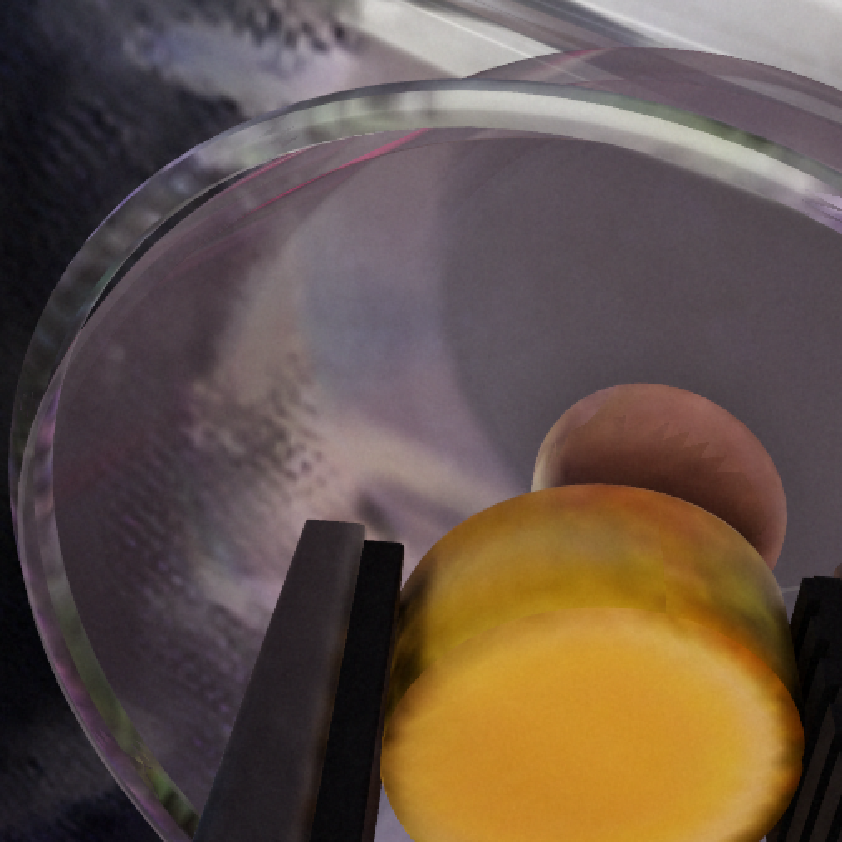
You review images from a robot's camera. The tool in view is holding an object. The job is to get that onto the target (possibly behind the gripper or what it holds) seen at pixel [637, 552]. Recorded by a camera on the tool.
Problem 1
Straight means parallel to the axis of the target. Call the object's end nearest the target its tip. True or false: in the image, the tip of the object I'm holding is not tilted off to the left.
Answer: False

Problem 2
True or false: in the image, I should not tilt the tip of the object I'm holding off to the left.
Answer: True

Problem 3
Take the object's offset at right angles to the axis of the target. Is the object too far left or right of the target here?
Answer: left

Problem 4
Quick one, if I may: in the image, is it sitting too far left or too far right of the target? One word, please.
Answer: left

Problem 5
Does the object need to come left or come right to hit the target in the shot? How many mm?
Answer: Right, 0.8 mm
